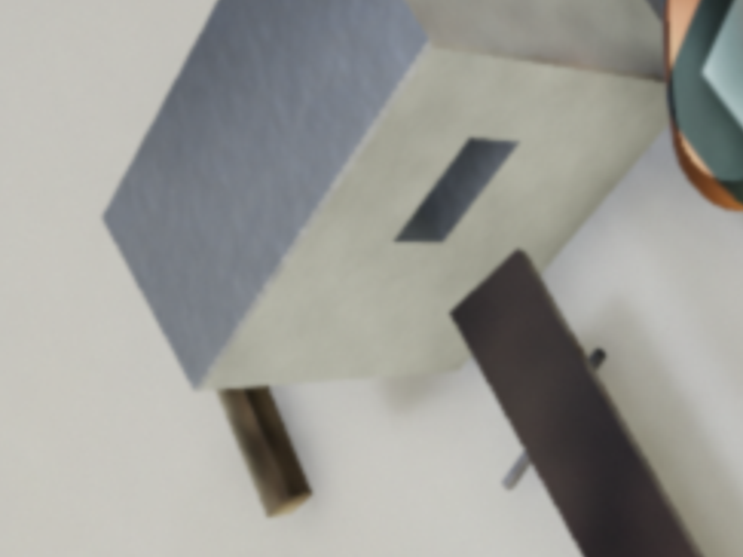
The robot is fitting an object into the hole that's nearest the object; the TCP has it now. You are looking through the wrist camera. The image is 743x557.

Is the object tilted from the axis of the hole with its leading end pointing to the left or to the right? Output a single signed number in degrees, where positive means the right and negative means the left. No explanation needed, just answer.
0.7
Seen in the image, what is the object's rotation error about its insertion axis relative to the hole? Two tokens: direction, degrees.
clockwise 18.7
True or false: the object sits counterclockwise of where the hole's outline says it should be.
False.
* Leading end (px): (486, 281)
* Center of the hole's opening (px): (455, 192)
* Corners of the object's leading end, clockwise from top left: (446, 308), (517, 248), (526, 253), (456, 312)
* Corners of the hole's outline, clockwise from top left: (469, 137), (519, 142), (442, 242), (393, 241)
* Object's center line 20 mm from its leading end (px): (573, 431)
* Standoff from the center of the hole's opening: 10.6 mm
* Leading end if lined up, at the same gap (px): (501, 269)
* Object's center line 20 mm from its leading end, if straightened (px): (576, 431)
